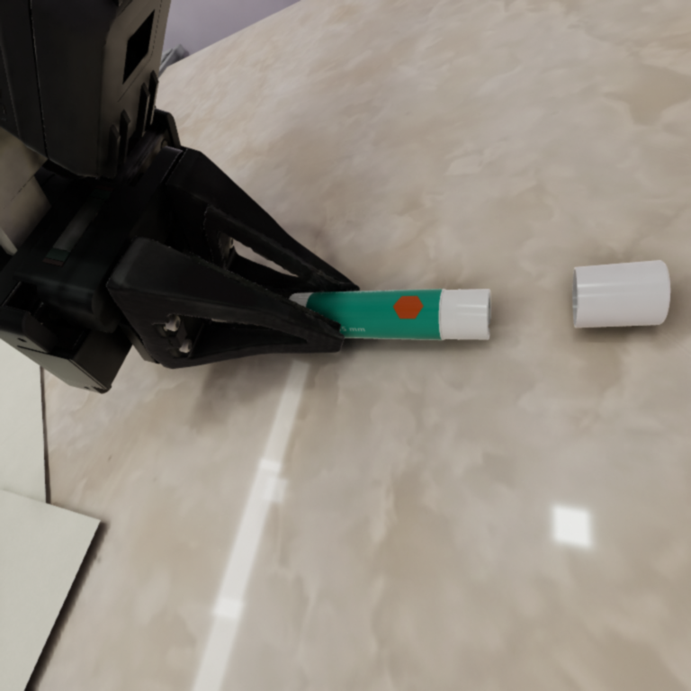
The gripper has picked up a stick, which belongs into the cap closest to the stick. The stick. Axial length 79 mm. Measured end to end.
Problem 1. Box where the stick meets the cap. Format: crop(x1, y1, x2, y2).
crop(260, 170, 640, 550)
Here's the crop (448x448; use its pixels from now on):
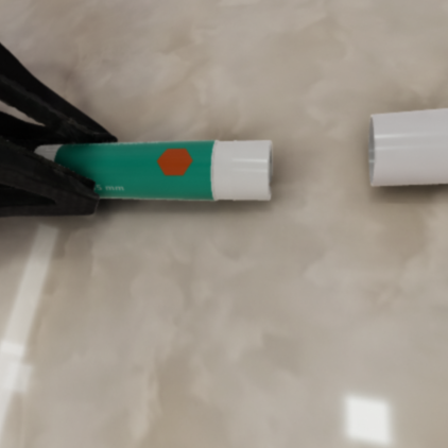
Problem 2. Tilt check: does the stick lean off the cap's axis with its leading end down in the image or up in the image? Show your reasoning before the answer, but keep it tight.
Leading end at (270, 170)
50 mm back along its center line: (115, 170)
If it were straight, that would be at (118, 177)
The difference has a component of 6.8 px up in the image
At about 2.9 px/mm, that's 6.8 / 2.9 = 2.3 mm
Its tail end leans asin(2.3 / 50) = 3° that way, so its leading end points down in the image
So: down
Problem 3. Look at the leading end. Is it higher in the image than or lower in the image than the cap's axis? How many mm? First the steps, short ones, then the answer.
Leading end at (270, 170), cap at (371, 150)
Gap along the axis ≈ 25.8 mm
Pushed straight in, it lands at (371, 165)
Its miss has a component of 15.2 px down in the image
Scale that way ≈ 3.68 px/mm
Offset = 15.2 / 3.68 = 4.1 mm
So: lower, 4.1 mm
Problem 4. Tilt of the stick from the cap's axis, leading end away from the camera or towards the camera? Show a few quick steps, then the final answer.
Leading end at (270, 170)
50 mm back along its center line: (115, 170)
If it were straight, that would be at (118, 177)
The difference has a component of 3.3 px towards the camera
At about 1.21 px/mm, that's 3.3 / 1.21 = 2.7 mm
Its tail end leans asin(2.7 / 50) = 3° that way, so its leading end points away from the camera
So: away
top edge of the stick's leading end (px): (271, 140)
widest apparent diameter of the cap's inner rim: 68 px
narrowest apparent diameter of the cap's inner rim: 6 px
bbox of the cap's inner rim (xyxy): [368, 116, 374, 184]
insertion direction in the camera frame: [0.89, -0.01, -0.45]
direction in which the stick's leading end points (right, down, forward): [0.92, 0.03, -0.40]
